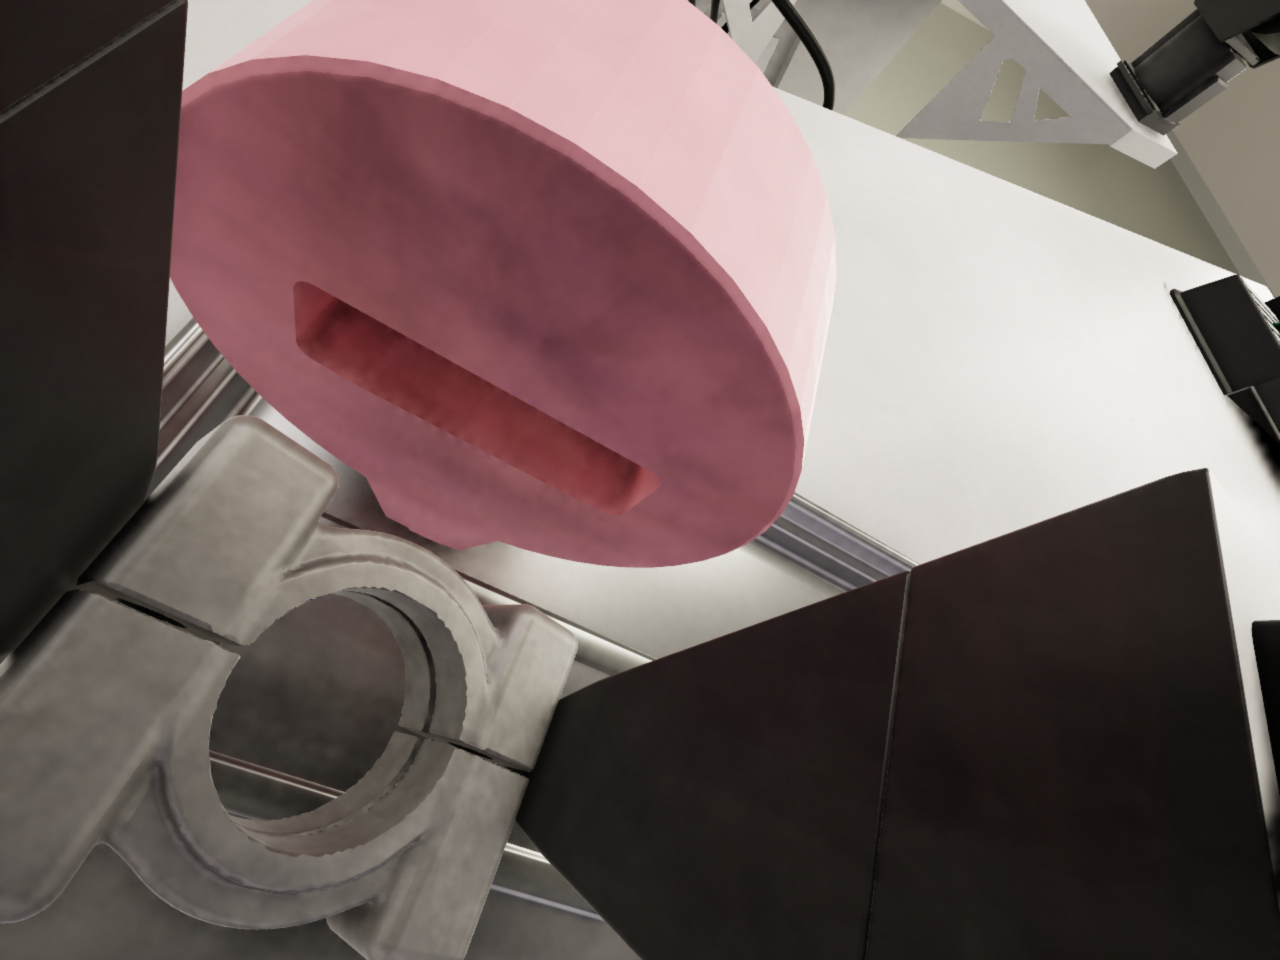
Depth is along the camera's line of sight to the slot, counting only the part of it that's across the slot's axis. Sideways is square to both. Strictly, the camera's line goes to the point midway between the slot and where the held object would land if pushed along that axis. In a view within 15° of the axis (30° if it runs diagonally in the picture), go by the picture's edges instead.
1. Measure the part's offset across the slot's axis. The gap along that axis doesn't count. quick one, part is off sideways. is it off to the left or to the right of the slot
to the right
